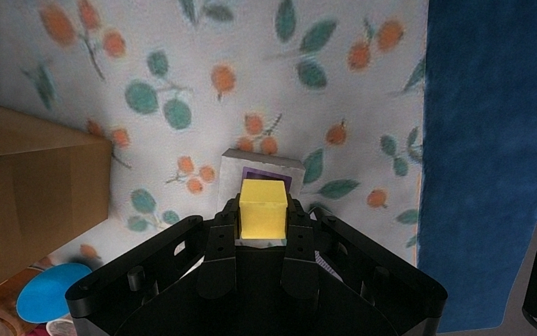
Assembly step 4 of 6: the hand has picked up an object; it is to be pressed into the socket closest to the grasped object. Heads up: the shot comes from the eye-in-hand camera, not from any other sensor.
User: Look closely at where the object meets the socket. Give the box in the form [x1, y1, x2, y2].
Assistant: [230, 150, 330, 250]
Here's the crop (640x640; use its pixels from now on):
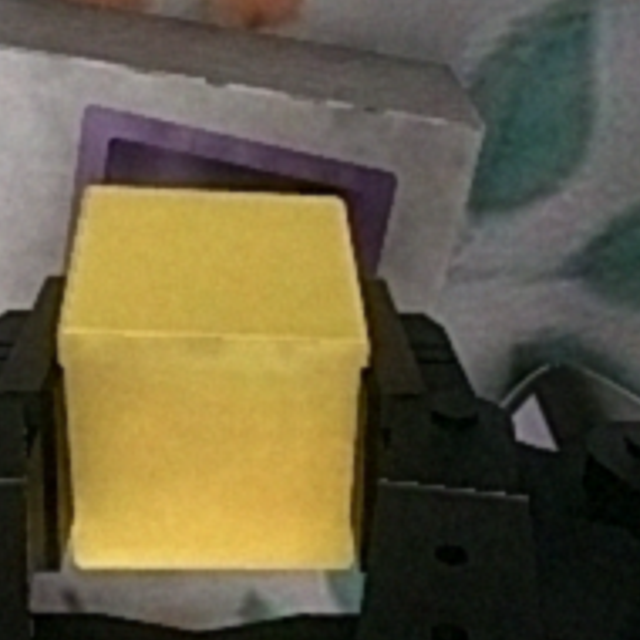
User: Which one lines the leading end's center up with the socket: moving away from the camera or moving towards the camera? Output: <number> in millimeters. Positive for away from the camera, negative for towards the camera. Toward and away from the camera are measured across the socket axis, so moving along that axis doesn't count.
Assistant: 3.8
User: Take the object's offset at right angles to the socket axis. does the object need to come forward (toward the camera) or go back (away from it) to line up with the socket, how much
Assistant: back, 3.8 mm
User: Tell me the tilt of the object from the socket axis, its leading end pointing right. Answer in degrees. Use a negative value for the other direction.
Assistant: -2
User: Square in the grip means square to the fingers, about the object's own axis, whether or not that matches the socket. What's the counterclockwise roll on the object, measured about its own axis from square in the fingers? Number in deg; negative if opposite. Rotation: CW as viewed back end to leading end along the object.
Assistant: 1
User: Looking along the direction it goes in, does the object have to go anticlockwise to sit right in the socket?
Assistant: No
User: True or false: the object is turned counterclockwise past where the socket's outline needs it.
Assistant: True
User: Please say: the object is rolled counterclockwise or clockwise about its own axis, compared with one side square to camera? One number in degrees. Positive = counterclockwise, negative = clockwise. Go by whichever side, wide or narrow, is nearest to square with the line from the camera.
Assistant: 2
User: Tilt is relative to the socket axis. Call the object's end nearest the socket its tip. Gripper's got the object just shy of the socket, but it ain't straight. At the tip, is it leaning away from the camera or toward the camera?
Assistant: Toward
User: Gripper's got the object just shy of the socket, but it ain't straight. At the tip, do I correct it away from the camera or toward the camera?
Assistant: Away
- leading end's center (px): (217, 298)
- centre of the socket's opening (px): (217, 281)
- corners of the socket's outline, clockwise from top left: (108, 137), (370, 181), (317, 414), (75, 376)
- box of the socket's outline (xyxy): [75, 137, 370, 414]
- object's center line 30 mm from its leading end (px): (213, 438)
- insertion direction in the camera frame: [0.01, -0.32, 0.95]
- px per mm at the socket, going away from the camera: 5.7
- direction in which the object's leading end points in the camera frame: [-0.01, -0.42, 0.91]
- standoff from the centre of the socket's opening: 12.6 mm
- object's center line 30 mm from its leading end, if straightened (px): (208, 416)
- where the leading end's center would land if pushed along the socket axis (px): (220, 259)
